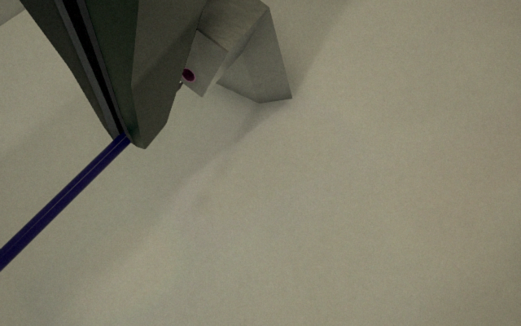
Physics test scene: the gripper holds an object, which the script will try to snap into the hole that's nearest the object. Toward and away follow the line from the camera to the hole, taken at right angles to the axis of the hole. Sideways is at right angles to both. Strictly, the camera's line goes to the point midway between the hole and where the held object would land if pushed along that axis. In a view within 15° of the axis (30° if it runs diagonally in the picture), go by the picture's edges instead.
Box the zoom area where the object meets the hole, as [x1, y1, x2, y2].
[130, 10, 230, 110]
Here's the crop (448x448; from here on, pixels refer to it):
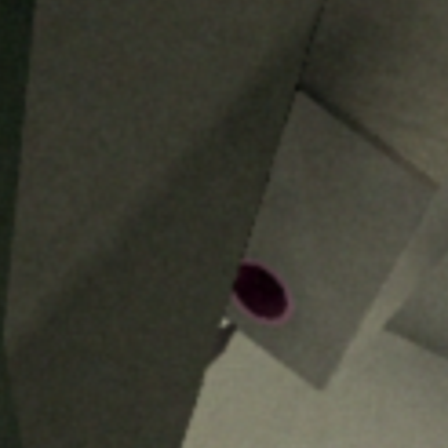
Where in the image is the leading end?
(233, 326)
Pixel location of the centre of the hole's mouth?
(259, 291)
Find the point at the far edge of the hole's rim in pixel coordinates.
(244, 307)
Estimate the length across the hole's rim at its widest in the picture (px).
67
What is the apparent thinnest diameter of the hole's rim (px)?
42
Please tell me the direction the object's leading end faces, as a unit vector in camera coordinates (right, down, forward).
[0.49, -0.63, 0.60]
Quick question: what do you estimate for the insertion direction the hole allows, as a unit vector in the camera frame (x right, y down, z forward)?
[0.46, -0.64, 0.62]
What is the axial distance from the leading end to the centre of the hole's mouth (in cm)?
0.95
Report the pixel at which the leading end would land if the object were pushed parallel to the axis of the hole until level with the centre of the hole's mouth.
(301, 254)
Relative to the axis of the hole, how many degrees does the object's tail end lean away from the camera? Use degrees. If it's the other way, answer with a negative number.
1
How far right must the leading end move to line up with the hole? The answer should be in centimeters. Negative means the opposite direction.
-0.04
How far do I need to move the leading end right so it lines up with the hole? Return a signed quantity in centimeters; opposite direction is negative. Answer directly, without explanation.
-0.04
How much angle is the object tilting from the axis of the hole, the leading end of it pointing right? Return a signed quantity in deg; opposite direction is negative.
2
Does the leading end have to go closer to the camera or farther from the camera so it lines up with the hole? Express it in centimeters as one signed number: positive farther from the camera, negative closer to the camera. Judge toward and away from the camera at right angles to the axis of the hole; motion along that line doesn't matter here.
0.65
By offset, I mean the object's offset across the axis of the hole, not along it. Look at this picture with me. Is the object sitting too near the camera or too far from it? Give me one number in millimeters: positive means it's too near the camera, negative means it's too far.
+6.5 mm
